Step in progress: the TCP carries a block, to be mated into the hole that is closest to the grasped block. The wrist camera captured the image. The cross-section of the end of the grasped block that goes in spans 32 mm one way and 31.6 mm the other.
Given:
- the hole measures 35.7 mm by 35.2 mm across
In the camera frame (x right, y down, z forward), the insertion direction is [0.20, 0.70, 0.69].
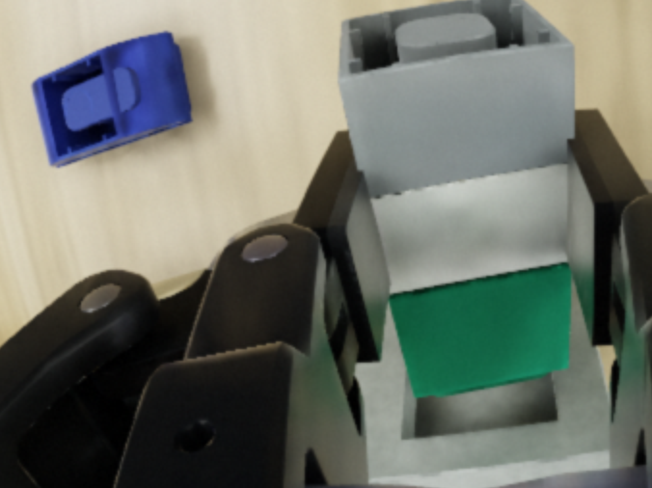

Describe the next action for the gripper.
Tilt the block's tail end 5° left, pivoting on its leading end. Turn it 9° clockwise, as seen from its tail end. Shift the block 2 mm left and 2 mm farther from the camera. Then guide it straight in.
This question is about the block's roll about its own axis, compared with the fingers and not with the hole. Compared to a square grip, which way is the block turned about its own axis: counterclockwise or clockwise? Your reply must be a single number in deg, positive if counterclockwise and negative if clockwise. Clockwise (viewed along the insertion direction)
9
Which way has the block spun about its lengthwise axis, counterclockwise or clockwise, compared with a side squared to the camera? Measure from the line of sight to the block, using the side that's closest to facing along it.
counterclockwise
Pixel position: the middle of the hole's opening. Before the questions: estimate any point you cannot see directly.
x=476, y=370
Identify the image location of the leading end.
x=480, y=343
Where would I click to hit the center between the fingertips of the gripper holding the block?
x=472, y=168
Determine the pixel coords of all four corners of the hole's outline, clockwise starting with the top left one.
x=408, y=328, x=542, y=308, x=560, y=420, x=401, y=440
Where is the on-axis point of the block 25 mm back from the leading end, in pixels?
x=470, y=255
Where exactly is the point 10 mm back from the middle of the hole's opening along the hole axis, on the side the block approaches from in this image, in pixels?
x=469, y=342
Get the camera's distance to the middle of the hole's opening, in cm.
14.1 cm
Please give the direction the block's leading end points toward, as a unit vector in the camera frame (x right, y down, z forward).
[0.11, 0.71, 0.70]
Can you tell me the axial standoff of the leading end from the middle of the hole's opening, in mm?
11
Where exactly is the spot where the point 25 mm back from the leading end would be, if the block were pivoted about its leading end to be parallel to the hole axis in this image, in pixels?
x=458, y=256
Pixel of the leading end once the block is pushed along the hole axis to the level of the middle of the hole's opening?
x=488, y=374
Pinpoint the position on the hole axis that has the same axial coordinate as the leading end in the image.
x=468, y=339
